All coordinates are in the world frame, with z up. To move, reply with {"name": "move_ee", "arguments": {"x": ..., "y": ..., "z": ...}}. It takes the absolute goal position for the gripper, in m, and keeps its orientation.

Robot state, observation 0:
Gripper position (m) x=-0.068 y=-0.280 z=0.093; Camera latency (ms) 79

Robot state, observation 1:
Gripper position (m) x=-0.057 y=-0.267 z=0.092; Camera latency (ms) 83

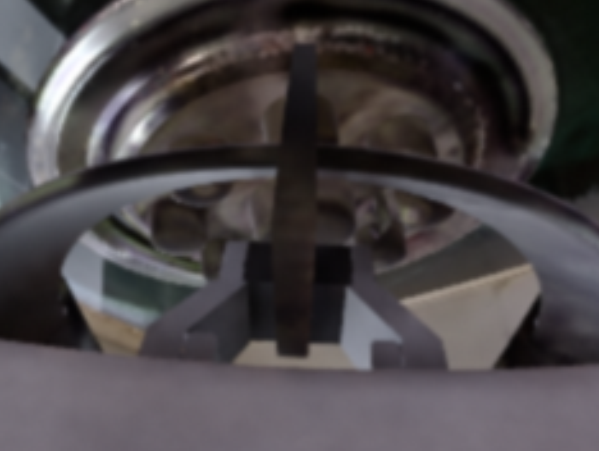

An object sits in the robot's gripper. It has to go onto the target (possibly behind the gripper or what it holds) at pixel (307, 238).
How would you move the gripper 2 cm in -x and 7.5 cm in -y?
{"name": "move_ee", "arguments": {"x": -0.077, "y": -0.342, "z": 0.092}}
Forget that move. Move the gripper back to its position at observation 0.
{"name": "move_ee", "arguments": {"x": -0.068, "y": -0.280, "z": 0.093}}
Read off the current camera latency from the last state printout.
83 ms
